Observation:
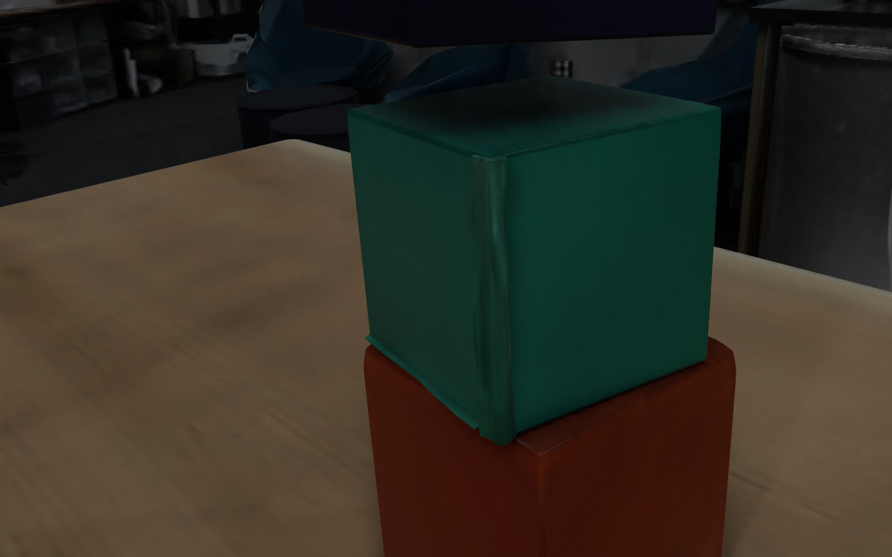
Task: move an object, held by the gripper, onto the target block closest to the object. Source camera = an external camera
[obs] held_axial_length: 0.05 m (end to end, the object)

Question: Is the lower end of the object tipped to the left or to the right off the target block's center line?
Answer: left
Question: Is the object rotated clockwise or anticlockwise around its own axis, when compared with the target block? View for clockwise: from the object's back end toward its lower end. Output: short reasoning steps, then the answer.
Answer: Across its lower end, its midline runs from (349, 36) to (618, 26)
Matched to the target block, that would run from (355, 37) to (609, 25)
So it's rolled about 6° clockwise
Final answer: clockwise
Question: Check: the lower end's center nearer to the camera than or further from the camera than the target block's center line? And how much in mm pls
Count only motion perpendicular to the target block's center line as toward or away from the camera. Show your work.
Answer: Lower end at (493, 30), target block at (526, 108)
Gap along the axis ≈ 12.0 mm
Pushed straight on, it lands at (495, 104)
Its miss has a component of 5.6 px further from the camera
Scale that way ≈ 1.25 px/mm
Offset = 5.6 / 1.25 = 4.5 mm
Final answer: further, 4.5 mm
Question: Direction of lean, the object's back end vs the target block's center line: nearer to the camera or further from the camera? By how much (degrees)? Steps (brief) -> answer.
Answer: If it were straight, the object would be seen about 83° from end-on
It's seen about 86° from end-on
Its back end leans 86 - 83 = 3° further from the camera, so its lower end points nearer to the camera
Final answer: further, 3°
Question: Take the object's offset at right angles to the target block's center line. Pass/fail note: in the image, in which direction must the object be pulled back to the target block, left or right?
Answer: Right
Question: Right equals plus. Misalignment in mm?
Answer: -5.1 mm
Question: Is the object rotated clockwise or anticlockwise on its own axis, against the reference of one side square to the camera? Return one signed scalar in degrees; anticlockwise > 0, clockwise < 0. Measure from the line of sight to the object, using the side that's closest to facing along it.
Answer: 28
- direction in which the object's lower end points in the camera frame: [0.00, 0.94, 0.34]
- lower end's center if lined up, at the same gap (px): (524, 32)
